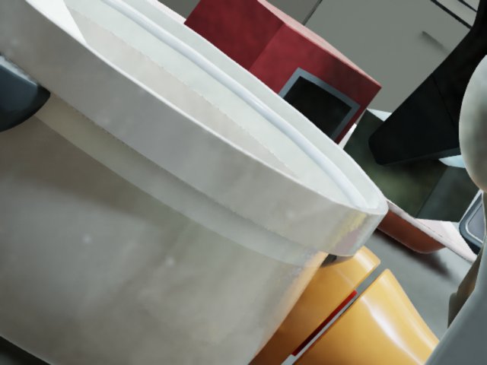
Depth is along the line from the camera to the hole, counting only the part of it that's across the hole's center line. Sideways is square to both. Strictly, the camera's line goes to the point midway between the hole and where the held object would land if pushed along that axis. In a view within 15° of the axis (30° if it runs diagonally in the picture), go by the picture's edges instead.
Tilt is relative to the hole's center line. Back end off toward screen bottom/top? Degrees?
Toward screen top, 4°

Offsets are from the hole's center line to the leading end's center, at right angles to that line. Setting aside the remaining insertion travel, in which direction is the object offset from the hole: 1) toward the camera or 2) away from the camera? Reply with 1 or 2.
1

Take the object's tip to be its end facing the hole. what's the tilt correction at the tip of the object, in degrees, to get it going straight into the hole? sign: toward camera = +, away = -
-7°

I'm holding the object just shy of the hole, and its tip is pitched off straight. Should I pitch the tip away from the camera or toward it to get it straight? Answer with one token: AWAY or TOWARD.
AWAY

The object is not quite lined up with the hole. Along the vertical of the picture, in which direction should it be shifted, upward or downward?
Downward

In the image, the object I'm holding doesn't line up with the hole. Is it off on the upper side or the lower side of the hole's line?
upper

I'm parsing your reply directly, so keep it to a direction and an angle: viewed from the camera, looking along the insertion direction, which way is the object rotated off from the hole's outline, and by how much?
counterclockwise 9°

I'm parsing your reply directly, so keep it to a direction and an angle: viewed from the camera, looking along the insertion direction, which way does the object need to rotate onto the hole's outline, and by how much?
clockwise 9°

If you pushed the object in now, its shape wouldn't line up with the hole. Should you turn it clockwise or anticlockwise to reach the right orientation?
Turn it clockwise.

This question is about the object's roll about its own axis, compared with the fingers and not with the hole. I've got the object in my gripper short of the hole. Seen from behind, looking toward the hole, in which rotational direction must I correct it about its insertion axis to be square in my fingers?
Clockwise
